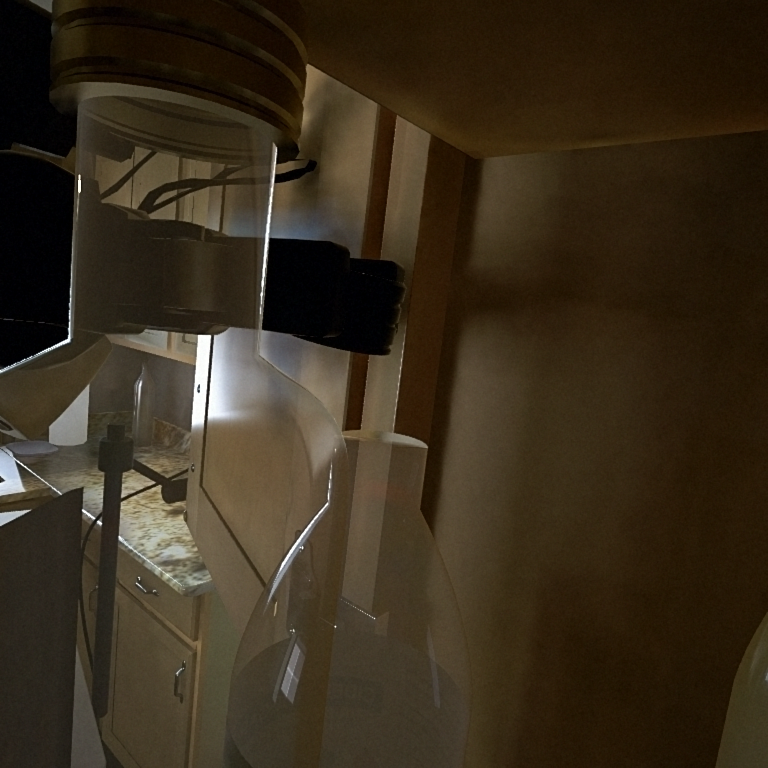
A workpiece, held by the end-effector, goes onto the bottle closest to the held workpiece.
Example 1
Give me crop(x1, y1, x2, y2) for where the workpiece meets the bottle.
crop(190, 220, 520, 550)
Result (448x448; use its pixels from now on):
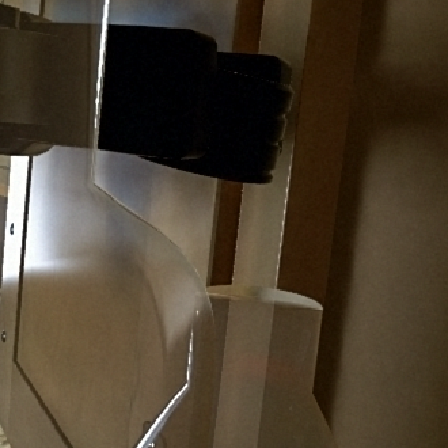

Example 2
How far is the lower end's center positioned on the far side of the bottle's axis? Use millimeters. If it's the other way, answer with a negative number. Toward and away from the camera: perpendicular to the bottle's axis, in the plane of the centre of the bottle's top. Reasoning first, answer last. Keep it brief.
Lower end at x=198, y=164, bottle at x=259, y=300
Gap along the axis ≈ 24.8 mm
Pushed straight on, it lands at x=185, y=287
Its miss has a component of 5.3 px further from the camera
Scale that way ≈ 1.16 px/mm
Offset = 5.3 / 1.16 = 4.6 mm
So: 4.6

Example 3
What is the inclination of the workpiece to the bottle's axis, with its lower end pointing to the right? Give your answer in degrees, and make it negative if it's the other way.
-7

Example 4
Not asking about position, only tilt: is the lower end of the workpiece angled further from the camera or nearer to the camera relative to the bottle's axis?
Further

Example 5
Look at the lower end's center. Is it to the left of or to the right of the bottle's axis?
Left

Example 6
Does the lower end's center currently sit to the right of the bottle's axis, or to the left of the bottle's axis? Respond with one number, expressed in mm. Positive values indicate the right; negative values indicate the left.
-14.7

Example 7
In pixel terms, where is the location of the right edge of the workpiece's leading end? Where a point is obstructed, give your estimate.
x=272, y=181

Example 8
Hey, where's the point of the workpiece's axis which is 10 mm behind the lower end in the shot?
x=209, y=114

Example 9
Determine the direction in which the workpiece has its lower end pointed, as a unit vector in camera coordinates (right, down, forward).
[-0.24, 0.95, 0.19]

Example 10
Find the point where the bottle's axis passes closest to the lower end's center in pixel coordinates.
x=273, y=174
